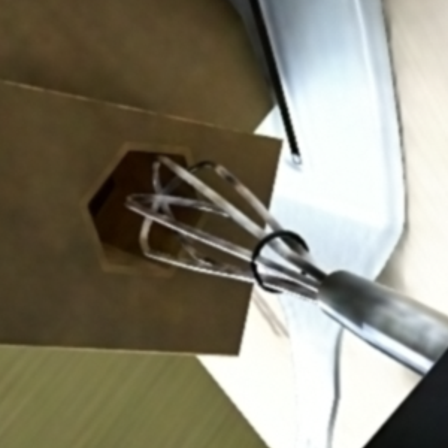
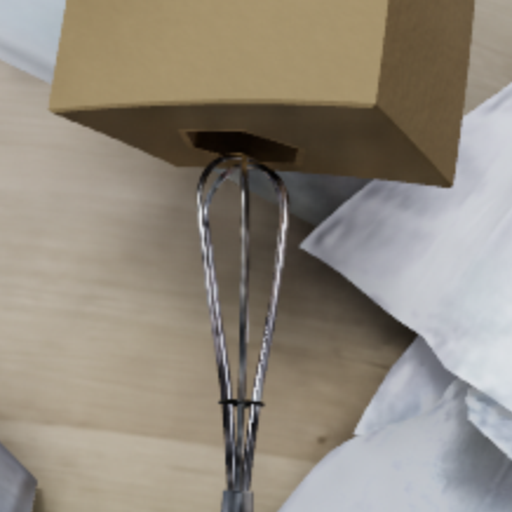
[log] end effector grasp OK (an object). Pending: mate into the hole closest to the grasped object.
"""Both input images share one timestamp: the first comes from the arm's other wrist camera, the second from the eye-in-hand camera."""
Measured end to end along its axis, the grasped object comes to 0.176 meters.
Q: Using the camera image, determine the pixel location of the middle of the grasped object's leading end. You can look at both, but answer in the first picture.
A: (158, 197)
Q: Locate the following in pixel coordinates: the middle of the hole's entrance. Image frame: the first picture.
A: (147, 210)
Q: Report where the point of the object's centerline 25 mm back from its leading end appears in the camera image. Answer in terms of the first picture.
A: (213, 227)
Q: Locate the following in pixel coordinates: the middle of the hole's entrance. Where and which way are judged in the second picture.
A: (243, 147)
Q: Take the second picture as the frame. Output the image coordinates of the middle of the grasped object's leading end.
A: (243, 153)
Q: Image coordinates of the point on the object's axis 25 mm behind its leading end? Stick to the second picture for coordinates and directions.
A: (243, 277)
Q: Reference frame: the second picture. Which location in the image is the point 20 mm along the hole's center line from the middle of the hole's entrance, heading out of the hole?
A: (227, 248)
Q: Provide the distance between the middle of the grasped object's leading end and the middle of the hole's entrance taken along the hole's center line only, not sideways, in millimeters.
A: 0.6 mm
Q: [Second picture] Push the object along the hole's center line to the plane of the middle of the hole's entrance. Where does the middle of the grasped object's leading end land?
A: (244, 151)
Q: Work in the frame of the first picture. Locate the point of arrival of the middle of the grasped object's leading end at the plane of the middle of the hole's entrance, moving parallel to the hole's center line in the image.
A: (156, 197)
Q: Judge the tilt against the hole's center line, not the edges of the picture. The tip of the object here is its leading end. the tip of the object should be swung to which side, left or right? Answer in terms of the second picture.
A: right
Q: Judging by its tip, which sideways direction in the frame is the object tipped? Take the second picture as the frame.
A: Left
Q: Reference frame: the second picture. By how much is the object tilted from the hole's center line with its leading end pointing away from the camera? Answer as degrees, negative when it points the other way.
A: 7
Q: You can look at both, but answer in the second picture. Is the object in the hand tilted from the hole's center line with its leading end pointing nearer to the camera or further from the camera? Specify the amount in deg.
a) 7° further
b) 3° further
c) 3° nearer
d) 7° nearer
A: a
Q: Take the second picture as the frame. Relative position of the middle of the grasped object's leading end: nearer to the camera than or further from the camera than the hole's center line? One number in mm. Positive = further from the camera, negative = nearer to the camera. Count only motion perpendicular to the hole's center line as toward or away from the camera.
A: 2.8
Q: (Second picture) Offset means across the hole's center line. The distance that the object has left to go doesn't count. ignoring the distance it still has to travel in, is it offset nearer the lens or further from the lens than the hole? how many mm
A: further from the lens, 2.8 mm
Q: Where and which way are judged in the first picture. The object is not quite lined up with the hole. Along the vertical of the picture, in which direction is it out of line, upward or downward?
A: Upward
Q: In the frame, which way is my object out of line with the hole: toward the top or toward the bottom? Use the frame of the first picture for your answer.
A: top
